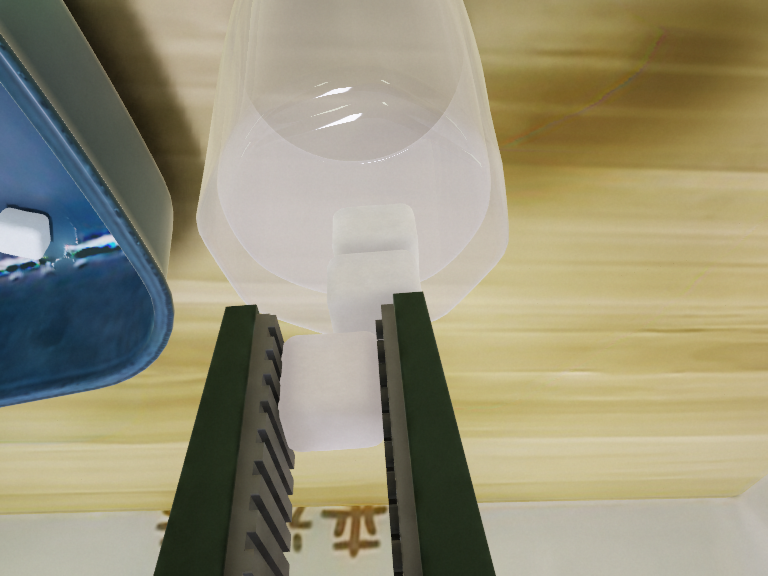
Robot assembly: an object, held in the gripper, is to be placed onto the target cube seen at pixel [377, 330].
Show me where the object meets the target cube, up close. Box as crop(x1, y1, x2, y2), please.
crop(100, 220, 440, 560)
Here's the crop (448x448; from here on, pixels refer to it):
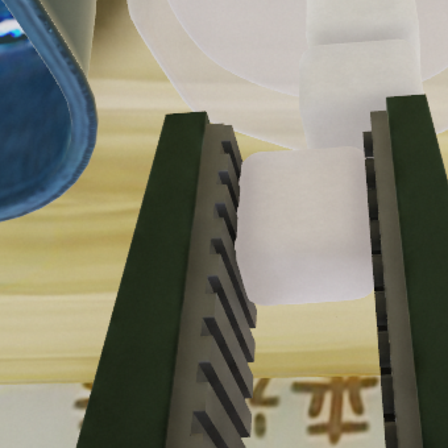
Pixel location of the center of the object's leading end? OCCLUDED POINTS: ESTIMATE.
(307, 169)
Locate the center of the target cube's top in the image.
(365, 145)
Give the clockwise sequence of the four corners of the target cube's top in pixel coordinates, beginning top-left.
(301, 111), (421, 101), (422, 175), (315, 184)
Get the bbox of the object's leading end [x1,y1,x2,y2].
[240, 137, 367, 199]
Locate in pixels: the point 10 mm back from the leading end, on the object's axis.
(308, 238)
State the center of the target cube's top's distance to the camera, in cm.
9.2 cm
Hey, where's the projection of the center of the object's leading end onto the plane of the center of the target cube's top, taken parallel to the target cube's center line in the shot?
(307, 155)
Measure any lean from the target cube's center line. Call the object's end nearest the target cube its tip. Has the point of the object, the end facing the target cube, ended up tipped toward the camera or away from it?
Toward the camera
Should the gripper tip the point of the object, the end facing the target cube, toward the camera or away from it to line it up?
Away from it
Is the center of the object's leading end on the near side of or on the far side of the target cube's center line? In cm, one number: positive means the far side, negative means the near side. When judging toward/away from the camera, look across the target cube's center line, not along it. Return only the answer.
0.2
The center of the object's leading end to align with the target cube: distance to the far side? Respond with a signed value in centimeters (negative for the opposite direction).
-0.2
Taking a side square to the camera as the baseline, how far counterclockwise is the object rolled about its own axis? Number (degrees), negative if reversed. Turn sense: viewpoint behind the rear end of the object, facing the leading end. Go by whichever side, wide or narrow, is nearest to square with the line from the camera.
4.0
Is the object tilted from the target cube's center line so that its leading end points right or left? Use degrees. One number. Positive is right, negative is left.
-0.6
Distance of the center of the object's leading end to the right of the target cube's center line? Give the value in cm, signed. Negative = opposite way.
-0.8
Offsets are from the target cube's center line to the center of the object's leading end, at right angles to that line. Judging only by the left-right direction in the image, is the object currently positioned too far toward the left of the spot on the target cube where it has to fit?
Yes
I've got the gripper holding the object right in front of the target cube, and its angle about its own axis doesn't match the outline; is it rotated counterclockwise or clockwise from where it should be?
It's rotated 2.9° clockwise from where it should be.
